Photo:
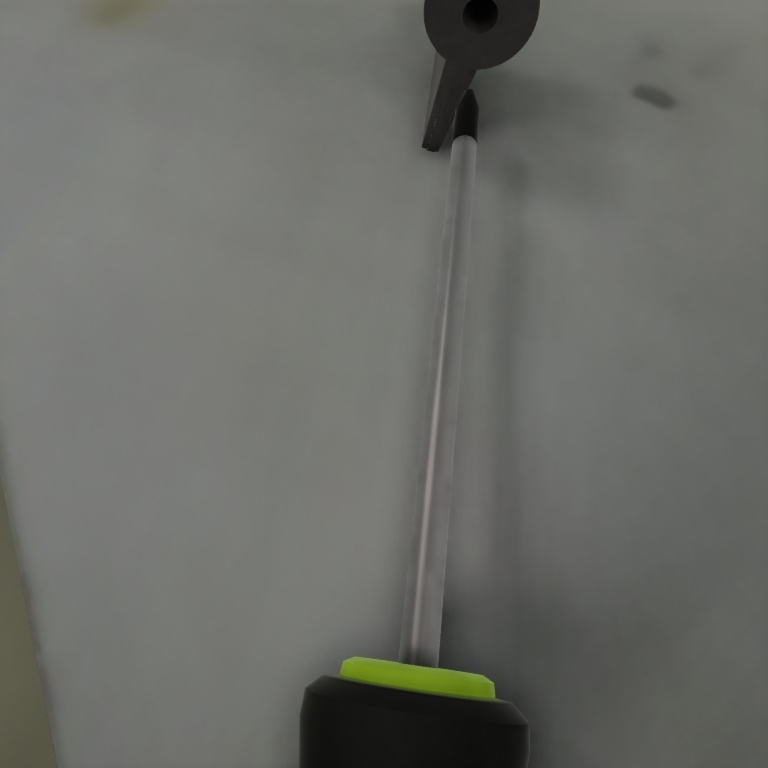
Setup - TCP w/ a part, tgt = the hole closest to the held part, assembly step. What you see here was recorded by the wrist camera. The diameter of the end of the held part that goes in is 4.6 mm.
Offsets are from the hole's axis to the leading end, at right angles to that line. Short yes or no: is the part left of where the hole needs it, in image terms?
Yes
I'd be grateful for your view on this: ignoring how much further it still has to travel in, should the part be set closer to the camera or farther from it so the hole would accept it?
closer
